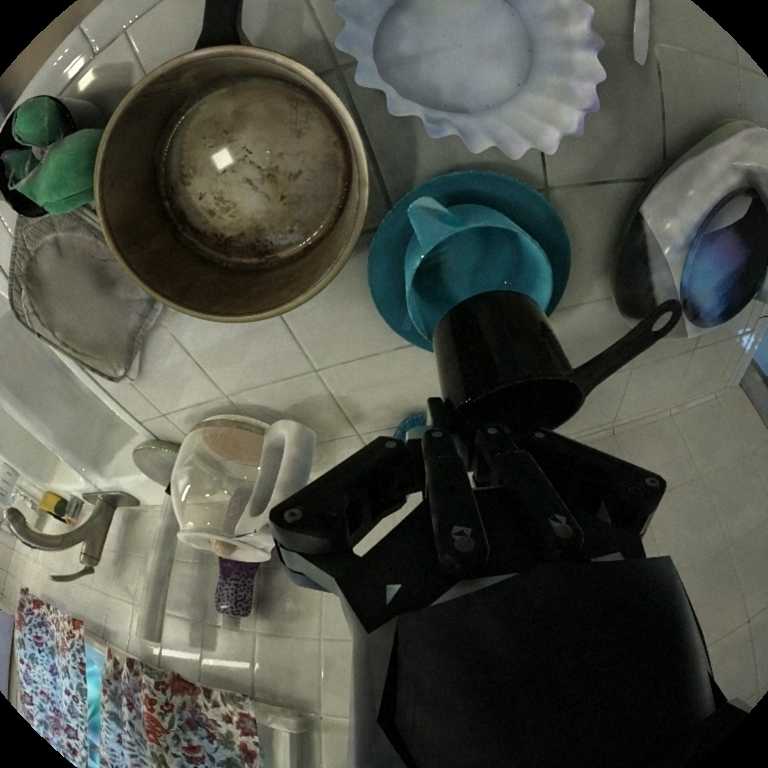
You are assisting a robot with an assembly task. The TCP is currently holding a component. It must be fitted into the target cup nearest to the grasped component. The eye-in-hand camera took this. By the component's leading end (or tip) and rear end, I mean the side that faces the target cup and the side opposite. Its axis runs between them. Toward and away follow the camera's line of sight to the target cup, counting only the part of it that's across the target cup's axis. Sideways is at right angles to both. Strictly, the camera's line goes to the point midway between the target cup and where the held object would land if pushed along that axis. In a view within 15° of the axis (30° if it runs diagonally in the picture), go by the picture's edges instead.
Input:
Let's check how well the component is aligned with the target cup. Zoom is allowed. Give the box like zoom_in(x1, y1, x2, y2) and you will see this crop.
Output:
zoom_in(280, 140, 650, 510)
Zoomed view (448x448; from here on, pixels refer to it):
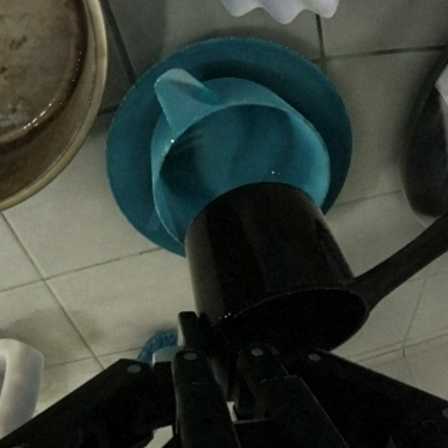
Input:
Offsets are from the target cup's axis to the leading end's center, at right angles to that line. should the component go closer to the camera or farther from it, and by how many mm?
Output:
closer to the camera, 14.6 mm
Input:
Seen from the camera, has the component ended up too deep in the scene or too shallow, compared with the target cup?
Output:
Too deep
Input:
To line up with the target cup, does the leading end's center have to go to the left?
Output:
No
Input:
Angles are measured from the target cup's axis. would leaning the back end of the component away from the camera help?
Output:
no
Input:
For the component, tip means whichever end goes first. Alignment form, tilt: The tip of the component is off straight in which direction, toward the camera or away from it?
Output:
The tip is off straight by 10° toward the camera.
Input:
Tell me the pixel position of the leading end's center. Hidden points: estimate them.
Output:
(252, 230)
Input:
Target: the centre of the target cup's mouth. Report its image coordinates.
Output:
(246, 188)
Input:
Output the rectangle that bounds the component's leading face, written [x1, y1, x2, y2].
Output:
[186, 178, 315, 271]
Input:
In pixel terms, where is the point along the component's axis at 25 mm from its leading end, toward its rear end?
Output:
(266, 270)
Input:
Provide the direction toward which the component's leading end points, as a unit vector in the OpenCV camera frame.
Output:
[-0.08, -0.83, 0.55]
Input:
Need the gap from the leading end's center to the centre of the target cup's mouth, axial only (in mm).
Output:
14.3
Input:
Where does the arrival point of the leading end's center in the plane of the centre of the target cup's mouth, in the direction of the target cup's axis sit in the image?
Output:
(245, 213)
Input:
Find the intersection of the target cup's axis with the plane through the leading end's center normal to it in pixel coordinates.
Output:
(253, 205)
